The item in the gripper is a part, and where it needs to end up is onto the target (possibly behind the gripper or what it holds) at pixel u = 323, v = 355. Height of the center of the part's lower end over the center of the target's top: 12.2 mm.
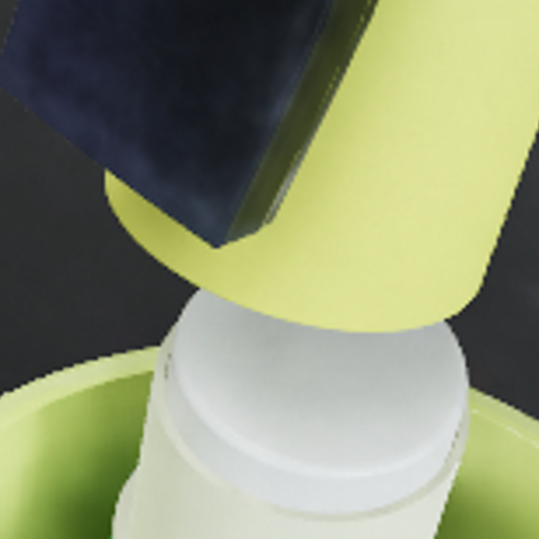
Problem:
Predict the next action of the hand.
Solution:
Swing the part's tail end 3.9 degrees left and 14.1 degrees towards the camera, pivoting on its bottom. Move the part 4.6 mm right and 2.1 mm towards the camera. Then guide it straight on.
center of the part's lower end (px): (297, 219)
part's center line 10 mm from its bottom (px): (331, 110)
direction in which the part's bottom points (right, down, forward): [-0.31, 0.79, 0.52]
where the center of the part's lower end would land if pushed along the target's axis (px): (273, 324)
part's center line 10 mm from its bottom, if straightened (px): (318, 124)
